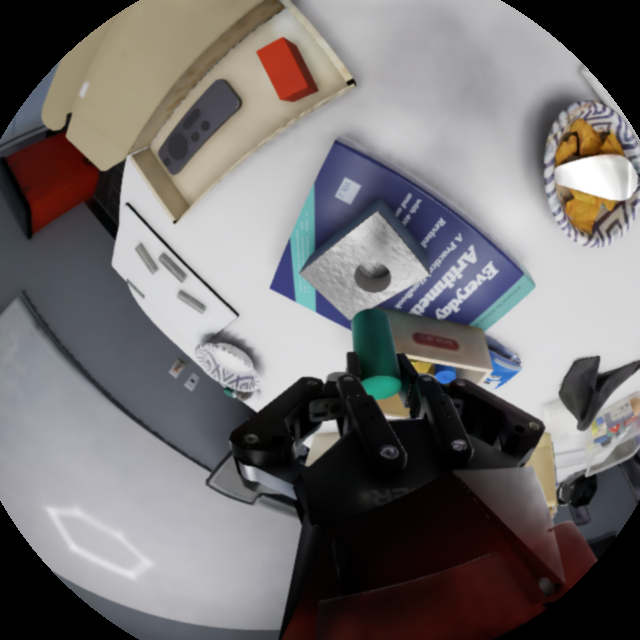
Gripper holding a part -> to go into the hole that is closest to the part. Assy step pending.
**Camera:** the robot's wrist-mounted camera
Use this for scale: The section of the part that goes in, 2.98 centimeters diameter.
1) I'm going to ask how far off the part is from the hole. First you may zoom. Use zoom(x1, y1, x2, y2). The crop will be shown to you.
zoom(240, 210, 470, 440)
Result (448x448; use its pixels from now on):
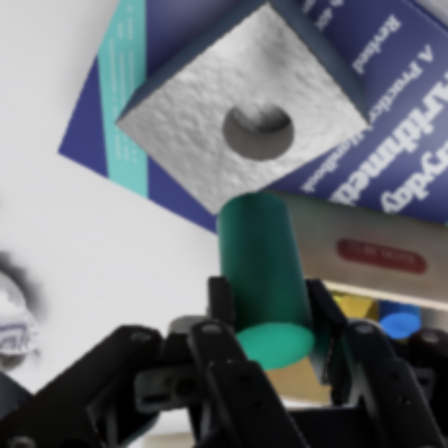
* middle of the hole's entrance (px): x=258, y=131
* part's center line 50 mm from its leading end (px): x=267, y=322
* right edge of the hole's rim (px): x=294, y=138
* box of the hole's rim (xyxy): [222, 99, 294, 161]
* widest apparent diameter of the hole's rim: 73 px
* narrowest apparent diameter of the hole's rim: 61 px
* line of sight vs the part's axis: 44°
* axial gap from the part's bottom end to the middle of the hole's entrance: 37.3 mm
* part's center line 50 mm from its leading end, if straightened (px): x=233, y=320
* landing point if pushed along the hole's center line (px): x=263, y=163

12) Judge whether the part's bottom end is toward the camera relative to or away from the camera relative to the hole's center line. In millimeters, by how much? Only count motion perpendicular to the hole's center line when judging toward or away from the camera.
away, 16.7 mm

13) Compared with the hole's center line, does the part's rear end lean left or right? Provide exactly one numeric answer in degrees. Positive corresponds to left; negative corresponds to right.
-13
